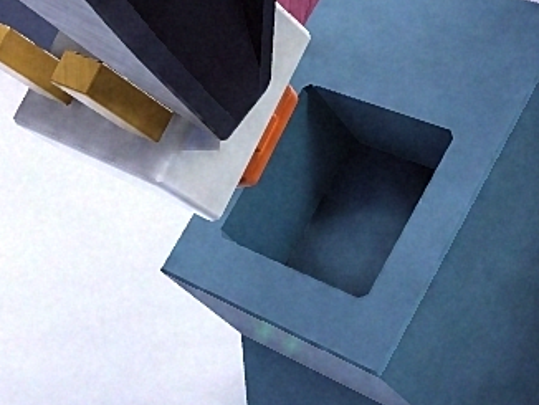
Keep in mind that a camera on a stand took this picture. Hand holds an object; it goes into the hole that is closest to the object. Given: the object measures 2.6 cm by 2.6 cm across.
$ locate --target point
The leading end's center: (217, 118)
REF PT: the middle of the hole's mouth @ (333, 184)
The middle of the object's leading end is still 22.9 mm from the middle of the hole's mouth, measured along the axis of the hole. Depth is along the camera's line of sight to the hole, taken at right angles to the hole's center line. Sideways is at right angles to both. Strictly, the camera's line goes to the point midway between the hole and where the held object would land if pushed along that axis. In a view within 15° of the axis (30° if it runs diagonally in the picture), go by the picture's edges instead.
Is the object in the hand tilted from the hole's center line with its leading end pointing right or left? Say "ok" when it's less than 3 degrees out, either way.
right

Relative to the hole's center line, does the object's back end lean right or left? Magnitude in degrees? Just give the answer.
5.8 degrees left

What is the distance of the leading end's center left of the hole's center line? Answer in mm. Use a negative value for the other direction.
5

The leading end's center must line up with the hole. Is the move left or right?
right

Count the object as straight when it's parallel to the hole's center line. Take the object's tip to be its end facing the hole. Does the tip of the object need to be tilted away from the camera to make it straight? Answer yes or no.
no

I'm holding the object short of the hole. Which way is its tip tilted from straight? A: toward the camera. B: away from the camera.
B

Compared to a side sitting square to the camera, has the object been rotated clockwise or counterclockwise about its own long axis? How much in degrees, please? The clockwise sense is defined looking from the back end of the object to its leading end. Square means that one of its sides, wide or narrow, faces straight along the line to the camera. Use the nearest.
11.8 degrees counterclockwise

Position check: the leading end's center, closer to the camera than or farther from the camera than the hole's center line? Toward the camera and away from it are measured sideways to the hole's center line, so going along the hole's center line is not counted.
farther

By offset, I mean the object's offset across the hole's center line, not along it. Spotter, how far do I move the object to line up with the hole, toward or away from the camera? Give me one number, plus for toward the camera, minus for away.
+4 mm

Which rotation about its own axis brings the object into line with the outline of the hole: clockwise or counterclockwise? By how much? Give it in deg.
0.5 degrees counterclockwise

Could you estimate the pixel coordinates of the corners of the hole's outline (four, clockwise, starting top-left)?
(305, 82), (456, 131), (364, 300), (216, 235)

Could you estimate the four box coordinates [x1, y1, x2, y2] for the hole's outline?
[216, 82, 456, 300]

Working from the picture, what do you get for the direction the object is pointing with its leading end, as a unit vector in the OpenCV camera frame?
[0.49, 0.36, 0.79]

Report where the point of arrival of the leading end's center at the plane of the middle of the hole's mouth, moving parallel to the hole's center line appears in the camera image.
(290, 193)

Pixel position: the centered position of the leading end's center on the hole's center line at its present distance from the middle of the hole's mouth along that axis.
(263, 108)

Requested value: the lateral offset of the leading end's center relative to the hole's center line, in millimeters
7
